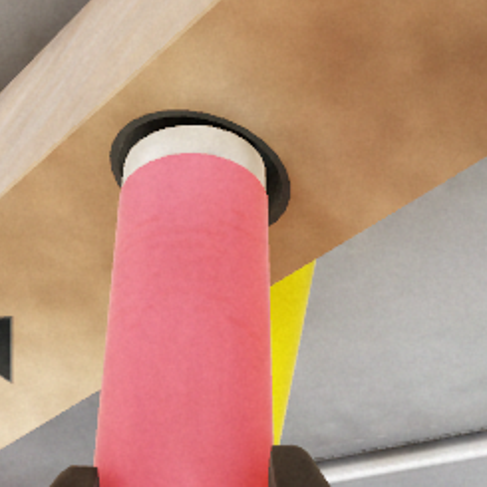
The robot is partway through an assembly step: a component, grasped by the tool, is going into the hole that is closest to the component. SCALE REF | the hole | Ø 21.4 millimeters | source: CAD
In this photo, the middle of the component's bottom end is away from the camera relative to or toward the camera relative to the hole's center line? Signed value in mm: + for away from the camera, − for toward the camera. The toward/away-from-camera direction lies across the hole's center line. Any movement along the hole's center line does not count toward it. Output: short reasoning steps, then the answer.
Leading end at (194, 170), hole at (198, 176)
Gap along the axis ≈ 4.5 mm
Pushed straight in, it lands at (203, 143)
Its miss has a component of 33.2 px toward the camera
Scale that way ≈ 5.24 px/mm
Offset = 33.2 / 5.24 = 6.3 mm
Answer: -6.3
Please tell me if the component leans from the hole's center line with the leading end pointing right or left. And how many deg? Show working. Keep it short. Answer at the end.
Leading end at (194, 170)
30 mm back along its center line: (186, 397)
If it were straight, that would be at (125, 388)
The difference has a component of 61.5 px right
At about 9.91 px/mm, that's 61.5 / 9.91 = 6.2 mm
Its tail end leans asin(6.2 / 30) = 12° that way, so its leading end points left
Answer: left, 12°
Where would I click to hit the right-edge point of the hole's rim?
(279, 202)
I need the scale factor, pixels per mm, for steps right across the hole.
7.9
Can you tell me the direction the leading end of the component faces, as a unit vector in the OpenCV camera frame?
[0.03, -0.66, 0.75]
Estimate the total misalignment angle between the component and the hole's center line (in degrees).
12°
